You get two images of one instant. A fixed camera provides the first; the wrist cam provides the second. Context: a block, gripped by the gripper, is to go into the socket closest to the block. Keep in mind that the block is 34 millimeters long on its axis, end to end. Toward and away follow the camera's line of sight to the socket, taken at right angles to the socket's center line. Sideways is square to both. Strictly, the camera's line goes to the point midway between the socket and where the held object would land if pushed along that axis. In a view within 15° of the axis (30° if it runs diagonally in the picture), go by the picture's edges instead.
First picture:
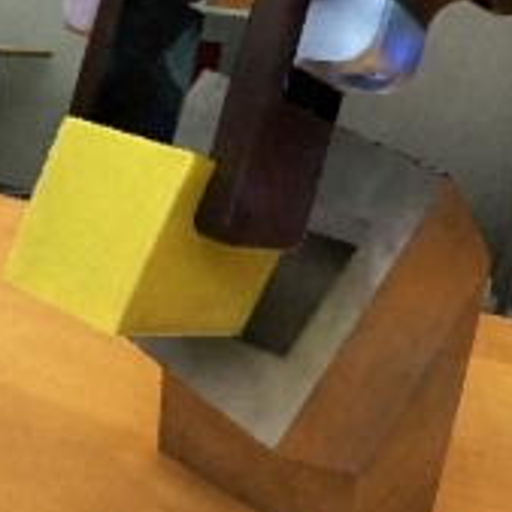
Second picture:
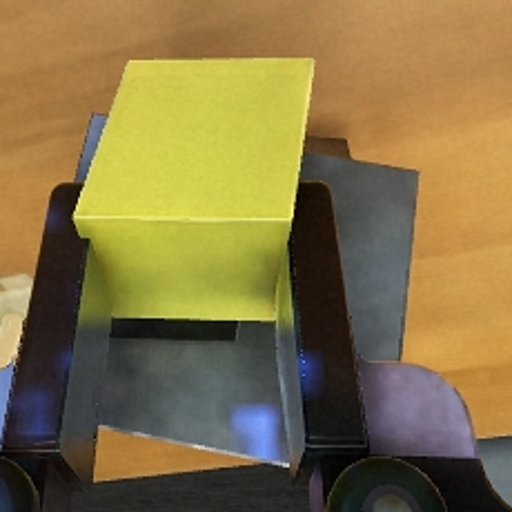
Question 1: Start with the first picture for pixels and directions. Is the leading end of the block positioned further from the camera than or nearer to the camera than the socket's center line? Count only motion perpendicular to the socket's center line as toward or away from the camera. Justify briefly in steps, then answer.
Leading end at (214,247), socket at (262,267)
Gap along the axis ≈ 7.4 mm
Pushed straight in, it lands at (233,261)
Its miss has a component of 27.7 px further from the camera
Scale that way ≈ 4.33 px/mm
Offset = 27.7 / 4.33 = 6.4 mm
Final answer: further
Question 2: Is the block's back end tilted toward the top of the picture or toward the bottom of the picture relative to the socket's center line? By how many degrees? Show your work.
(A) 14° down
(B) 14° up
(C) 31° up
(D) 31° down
Leading end at (214,247)
30 mm back along its center line: (102,225)
If it were straight, that would be at (118,174)
The difference has a component of 49.9 px toward the bottom of the picture
At about 6.64 px/mm, that's 49.9 / 6.64 = 7.5 mm
Its back end leans asin(7.5 / 30) = 14° that way, so its leading end points toward the top of the picture
Final answer: A
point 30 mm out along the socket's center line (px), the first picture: (178,200)
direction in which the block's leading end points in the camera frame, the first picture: [0.37, 0.11, 0.92]
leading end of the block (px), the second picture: (208,246)
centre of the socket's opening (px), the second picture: (173,259)
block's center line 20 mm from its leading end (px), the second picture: (205,186)
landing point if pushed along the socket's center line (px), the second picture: (208,255)
